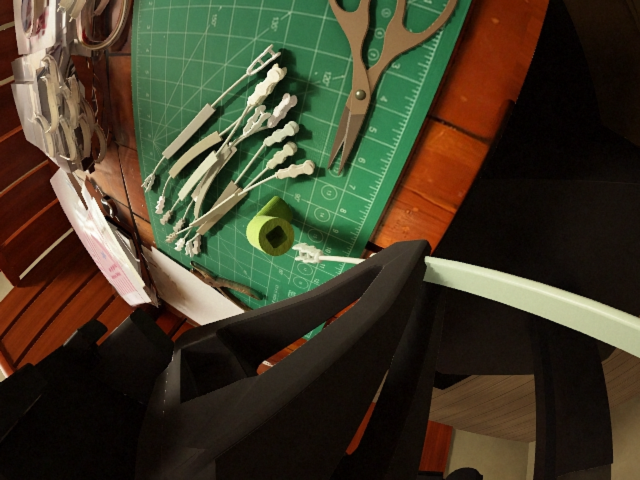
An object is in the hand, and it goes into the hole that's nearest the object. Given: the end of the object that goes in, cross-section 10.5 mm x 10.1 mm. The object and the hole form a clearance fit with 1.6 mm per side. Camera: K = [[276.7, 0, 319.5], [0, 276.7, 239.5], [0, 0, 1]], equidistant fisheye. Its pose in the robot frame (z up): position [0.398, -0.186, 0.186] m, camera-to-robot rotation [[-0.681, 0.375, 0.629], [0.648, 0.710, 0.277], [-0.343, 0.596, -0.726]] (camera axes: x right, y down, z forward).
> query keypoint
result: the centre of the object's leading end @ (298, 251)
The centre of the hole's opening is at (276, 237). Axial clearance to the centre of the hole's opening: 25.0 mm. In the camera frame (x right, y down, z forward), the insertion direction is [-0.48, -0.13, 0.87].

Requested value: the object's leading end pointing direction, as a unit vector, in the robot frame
[0.82, -0.13, -0.56]
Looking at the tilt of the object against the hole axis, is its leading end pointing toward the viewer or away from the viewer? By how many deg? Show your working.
If it were straight, the object would be seen about 26° from end-on
It's seen about 24° from end-on
Its tail end leans 26 - 24 = 2° toward the viewer, so its leading end points away from the viewer
=> Away, 2°
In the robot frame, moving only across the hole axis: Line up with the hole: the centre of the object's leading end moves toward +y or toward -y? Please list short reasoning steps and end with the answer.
Move toward the bottom of the picture ≈ -3.7 mm, along [0.55, 0.43, 0.72]
Move away from the viewer ≈ -8.7 mm, along [-0.12, 0.89, -0.44]
y: -3.7 × 0.43 + -8.7 × 0.89 = -9.3 mm
=> -y
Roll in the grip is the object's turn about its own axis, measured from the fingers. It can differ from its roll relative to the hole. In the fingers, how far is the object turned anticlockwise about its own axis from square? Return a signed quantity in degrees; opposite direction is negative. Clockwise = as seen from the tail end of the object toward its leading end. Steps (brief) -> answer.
Across its leading end, its midline runs from (297, 243) to (300, 258)
Square in the fingers, that would run from (294, 245) to (303, 256)
So it's rolled about 24° clockwise
=> -24
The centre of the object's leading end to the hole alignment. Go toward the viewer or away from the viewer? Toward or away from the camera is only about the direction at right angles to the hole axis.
Toward
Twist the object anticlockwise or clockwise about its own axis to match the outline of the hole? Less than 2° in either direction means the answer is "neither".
Anticlockwise
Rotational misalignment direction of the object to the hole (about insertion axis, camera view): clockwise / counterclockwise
clockwise
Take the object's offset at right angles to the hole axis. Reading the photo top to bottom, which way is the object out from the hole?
Toward the bottom
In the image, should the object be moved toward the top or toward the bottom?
Top
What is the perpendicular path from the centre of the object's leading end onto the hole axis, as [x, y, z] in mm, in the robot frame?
[-1.0, -9.3, 1.1]
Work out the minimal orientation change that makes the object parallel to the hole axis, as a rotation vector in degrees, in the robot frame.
[-1, -1, -1]
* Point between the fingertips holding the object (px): (422, 258)
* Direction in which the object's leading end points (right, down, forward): [-0.45, -0.12, 0.89]
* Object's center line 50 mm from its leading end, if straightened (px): (339, 266)
